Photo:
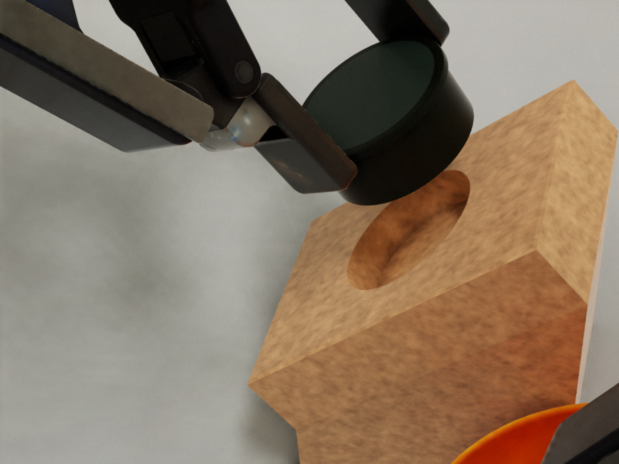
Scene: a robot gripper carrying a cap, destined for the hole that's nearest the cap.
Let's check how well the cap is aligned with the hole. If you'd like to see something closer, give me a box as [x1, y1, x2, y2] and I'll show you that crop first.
[240, 30, 600, 390]
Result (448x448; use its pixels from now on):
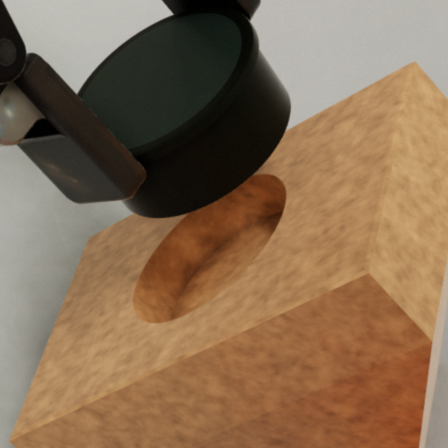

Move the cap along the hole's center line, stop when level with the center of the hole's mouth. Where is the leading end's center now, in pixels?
(256, 201)

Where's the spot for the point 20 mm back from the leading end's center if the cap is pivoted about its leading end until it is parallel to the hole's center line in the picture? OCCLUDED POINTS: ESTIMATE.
(144, 82)

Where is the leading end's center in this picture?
(203, 144)

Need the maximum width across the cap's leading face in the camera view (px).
199 px

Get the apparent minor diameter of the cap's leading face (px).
106 px

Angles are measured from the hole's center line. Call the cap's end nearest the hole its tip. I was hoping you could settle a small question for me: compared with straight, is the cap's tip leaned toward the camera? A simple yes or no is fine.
No

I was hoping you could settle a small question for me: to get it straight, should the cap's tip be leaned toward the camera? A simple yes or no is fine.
Yes

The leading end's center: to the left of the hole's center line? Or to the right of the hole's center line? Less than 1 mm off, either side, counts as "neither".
right

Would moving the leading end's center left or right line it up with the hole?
left

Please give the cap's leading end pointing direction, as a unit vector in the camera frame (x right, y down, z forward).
[0.53, 0.65, 0.54]

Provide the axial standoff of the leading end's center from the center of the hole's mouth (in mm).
18.7 mm

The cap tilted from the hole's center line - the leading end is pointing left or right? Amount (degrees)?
left, 6 deg

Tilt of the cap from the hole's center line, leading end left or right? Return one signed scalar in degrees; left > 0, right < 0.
6

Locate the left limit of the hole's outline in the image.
(136, 315)

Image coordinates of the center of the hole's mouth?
(208, 247)
